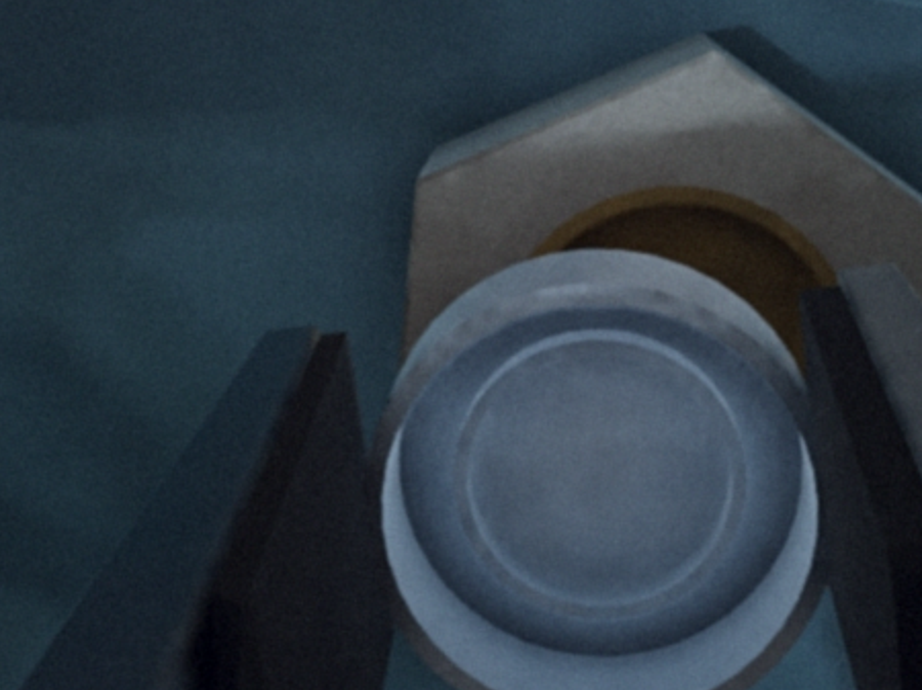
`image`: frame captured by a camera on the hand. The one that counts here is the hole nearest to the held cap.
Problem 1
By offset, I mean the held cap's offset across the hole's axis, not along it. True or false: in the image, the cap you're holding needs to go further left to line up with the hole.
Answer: False

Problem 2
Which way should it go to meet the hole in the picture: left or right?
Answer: Right

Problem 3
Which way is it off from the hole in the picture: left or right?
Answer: Left

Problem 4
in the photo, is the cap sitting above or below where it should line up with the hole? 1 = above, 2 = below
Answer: 1

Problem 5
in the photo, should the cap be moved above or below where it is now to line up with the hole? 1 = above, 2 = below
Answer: 2
